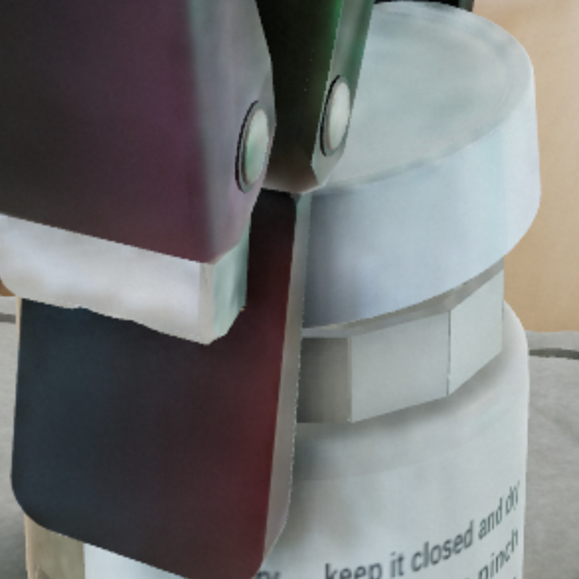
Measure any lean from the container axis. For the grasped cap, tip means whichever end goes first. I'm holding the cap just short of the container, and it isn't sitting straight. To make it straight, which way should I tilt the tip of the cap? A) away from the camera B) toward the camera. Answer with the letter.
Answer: B
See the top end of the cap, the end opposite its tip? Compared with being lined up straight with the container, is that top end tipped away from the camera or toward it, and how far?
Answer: Toward the camera, 2 degrees.
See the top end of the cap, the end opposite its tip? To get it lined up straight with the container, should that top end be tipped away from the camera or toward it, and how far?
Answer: Away from the camera, 2 degrees.
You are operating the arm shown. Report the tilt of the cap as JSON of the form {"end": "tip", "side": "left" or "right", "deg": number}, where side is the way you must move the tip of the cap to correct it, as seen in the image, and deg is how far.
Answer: {"end": "tip", "side": "left", "deg": 5}
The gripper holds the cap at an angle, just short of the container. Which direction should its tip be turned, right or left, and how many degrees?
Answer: Left, 5 degrees
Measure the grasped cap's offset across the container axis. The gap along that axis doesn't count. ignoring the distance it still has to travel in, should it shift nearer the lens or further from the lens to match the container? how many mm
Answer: further from the lens, 3.6 mm
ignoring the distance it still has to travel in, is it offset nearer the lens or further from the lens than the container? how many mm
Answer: nearer the lens, 3.6 mm
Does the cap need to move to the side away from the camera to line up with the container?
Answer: Yes
